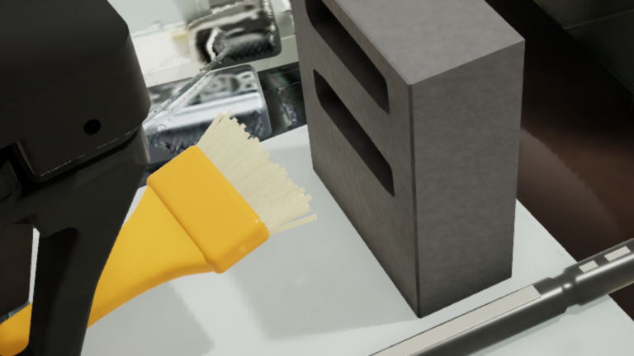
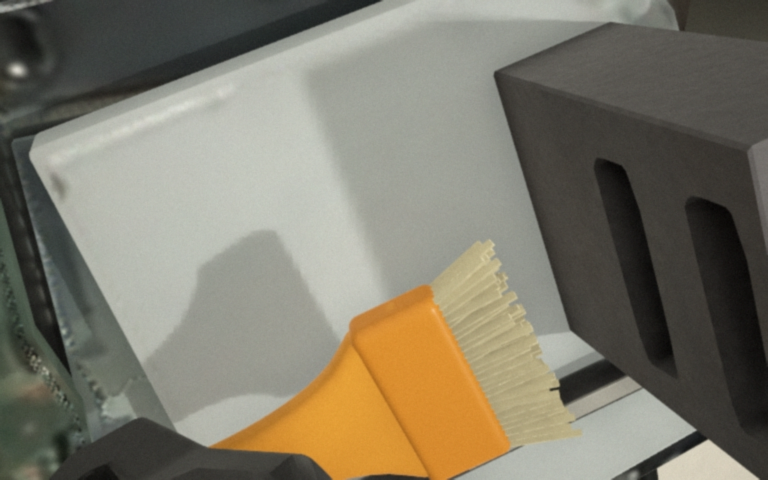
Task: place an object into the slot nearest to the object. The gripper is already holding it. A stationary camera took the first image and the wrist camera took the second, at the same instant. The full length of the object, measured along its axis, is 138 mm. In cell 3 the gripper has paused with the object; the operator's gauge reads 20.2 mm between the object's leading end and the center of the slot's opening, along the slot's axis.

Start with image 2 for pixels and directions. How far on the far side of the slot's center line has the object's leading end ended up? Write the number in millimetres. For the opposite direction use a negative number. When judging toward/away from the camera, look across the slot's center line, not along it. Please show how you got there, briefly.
Image 2: leading end at (538, 336), slot at (637, 272)
Image 1: leading end at (273, 157), slot at (352, 130)
Let g be the gap along the axis, d the offset away from image 2's camera, and s the offset downward in image 2
s ≈ 2.4 mm
In image 2 it looks 18.0 mm out along the axis: 0.93 g + 0.38 d = 18.0
In image 1 it looks -0.9 mm across the axis (down is positive): 0.97 d + 0.25 s = -0.9
Solving: g = 20.0 mm, d = -1.5 mm
Answer: -1.5
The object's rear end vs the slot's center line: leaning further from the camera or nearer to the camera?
Further
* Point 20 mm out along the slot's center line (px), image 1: (273, 162)
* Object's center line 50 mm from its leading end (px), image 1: (89, 292)
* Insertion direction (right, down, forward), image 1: [0.90, -0.37, 0.25]
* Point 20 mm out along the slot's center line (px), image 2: (530, 323)
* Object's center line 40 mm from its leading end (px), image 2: (312, 440)
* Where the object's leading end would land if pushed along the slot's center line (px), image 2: (648, 283)
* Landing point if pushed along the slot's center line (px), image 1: (353, 125)
